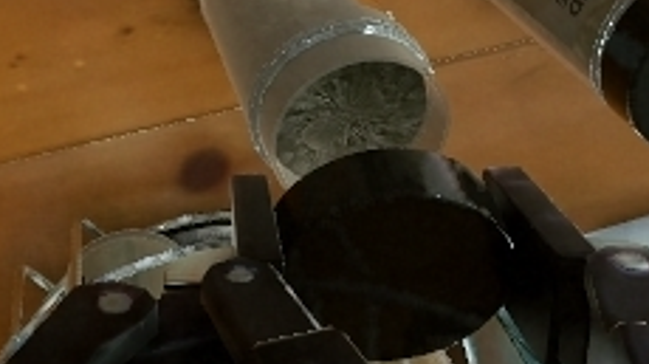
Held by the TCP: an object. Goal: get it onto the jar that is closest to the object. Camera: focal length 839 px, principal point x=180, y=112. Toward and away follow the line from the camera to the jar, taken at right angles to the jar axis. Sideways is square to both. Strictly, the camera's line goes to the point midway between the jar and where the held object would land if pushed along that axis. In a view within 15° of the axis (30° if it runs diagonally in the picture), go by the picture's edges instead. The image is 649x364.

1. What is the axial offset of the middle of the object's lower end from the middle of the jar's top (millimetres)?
26 mm

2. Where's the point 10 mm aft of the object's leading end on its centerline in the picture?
x=389, y=275

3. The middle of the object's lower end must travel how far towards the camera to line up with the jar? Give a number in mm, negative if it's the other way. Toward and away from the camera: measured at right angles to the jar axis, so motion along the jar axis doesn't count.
2

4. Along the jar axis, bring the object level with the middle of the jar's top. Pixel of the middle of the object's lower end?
x=338, y=160

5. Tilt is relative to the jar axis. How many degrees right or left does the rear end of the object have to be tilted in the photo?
10° right.

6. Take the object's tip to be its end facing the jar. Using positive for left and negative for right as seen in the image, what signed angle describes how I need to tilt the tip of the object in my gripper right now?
10°

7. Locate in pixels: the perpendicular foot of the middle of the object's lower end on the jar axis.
x=406, y=212

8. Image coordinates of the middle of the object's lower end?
x=379, y=236

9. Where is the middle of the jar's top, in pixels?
x=361, y=138

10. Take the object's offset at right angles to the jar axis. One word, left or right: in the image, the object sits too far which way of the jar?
left

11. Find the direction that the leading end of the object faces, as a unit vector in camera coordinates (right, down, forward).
[0.01, -0.59, 0.81]
